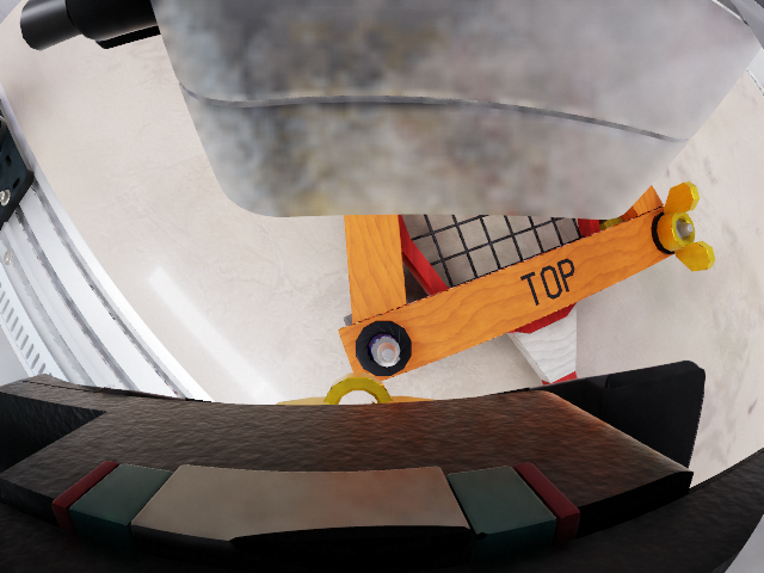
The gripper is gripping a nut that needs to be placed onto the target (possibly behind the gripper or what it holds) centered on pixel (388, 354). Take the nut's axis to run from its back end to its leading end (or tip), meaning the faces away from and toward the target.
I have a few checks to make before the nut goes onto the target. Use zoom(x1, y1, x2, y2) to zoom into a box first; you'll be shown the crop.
zoom(290, 310, 430, 450)
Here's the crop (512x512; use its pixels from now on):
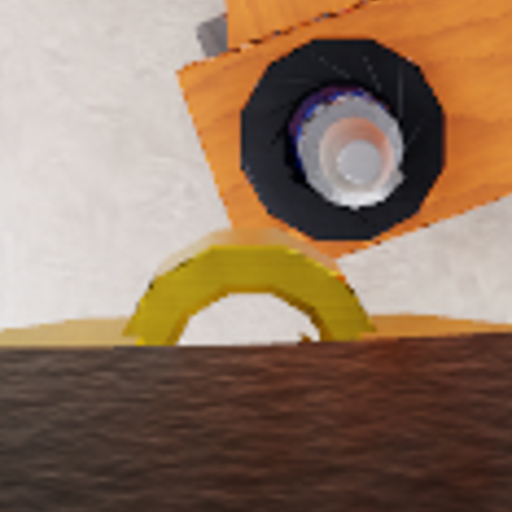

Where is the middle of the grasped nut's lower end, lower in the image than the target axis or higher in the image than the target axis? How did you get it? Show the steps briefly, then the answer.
Leading end at [249, 343], target at [359, 162]
Gap along the axis ≈ 21.1 mm
Pushed straight on, it lands at [250, 296]
Its miss has a component of 133.0 px toward the bottom of the picture
Scale that way ≈ 9.01 px/mm
Offset = 133.0 / 9.01 = 14.8 mm
So: lower

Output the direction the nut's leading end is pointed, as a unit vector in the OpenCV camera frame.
[-0.07, 0.13, 0.99]

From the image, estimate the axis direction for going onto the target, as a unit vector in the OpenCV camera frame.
[-0.06, 0.06, 1.00]
